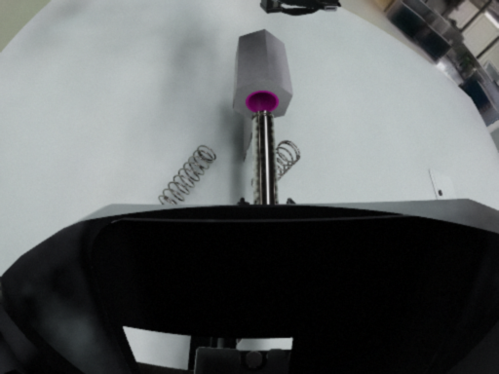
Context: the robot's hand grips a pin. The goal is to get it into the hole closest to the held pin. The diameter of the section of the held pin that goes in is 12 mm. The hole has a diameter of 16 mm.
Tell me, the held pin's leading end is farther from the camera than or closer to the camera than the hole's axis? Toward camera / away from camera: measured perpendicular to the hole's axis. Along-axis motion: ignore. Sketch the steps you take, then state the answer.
Leading end at [262, 116], hole at [262, 102]
Gap along the axis ≈ 7.2 mm
Pushed straight in, it lands at [262, 106]
Its miss has a component of 4.5 px farther from the camera
Scale that way ≈ 1.19 px/mm
Offset = 4.5 / 1.19 = 3.8 mm
Final answer: Farther
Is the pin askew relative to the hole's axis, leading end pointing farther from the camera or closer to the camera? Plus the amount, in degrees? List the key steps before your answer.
Leading end at [262, 116]
50 mm back along its center line: [266, 202]
If it were straight, that would be at [266, 199]
The difference has a component of 3.0 px farther from the camera
At about 0.81 px/mm, that's 3.0 / 0.81 = 3.7 mm
Its tail end leans asin(3.7 / 50) = 4° that way, so its leading end points closer to the camera
Final answer: Closer, 4°
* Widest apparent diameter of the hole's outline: 28 px
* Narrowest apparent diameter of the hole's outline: 19 px
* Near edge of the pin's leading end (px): [262, 109]
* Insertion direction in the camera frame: [0.00, -0.90, 0.43]
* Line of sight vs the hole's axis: 46°
